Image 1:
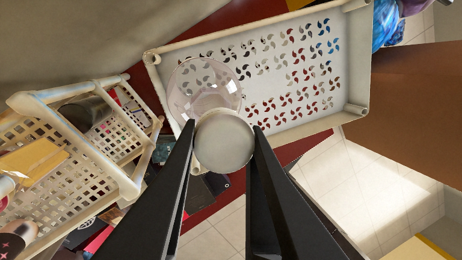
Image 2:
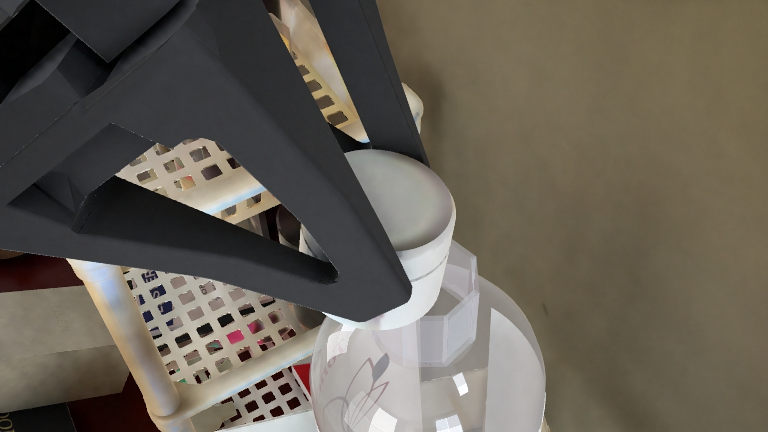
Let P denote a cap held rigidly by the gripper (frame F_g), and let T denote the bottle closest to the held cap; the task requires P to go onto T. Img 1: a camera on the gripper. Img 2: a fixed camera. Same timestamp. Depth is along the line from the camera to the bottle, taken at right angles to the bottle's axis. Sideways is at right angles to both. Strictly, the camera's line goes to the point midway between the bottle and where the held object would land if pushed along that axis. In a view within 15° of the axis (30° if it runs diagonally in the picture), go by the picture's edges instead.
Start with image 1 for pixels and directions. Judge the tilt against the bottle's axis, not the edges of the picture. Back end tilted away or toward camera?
toward

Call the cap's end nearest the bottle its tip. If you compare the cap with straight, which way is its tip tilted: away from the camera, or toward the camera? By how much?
Away from the camera, 10.7 degrees

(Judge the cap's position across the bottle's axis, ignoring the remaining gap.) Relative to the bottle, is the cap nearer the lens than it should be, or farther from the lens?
Farther

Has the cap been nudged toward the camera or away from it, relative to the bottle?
Away from it
